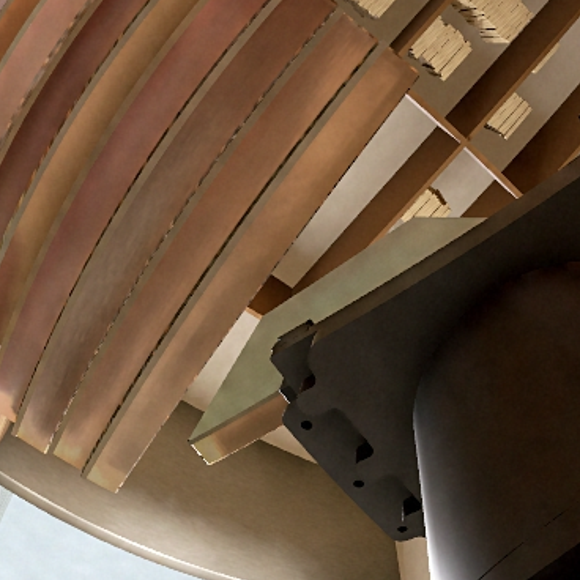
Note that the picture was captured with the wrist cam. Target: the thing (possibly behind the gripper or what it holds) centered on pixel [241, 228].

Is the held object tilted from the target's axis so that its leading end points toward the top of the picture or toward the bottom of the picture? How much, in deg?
up, 22°
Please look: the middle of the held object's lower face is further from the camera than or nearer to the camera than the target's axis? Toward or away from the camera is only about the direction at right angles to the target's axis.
further
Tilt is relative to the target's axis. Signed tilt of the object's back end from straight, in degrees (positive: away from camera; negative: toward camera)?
-12°
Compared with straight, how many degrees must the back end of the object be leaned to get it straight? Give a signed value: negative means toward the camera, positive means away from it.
+12°
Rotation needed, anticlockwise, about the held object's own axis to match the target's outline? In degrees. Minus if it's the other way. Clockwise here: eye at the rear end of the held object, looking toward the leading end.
1
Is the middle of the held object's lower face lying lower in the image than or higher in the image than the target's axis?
higher
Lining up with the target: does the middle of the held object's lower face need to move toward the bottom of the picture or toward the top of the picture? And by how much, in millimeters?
down, 3.7 mm
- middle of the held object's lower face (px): [343, 289]
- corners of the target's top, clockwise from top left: [309, 108], [426, 72], [115, 495], [187, 277]
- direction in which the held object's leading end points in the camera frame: [-0.55, -0.83, -0.05]
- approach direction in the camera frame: [-0.77, -0.56, -0.30]
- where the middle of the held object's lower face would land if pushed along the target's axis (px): [241, 219]
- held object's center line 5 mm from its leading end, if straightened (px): [349, 293]
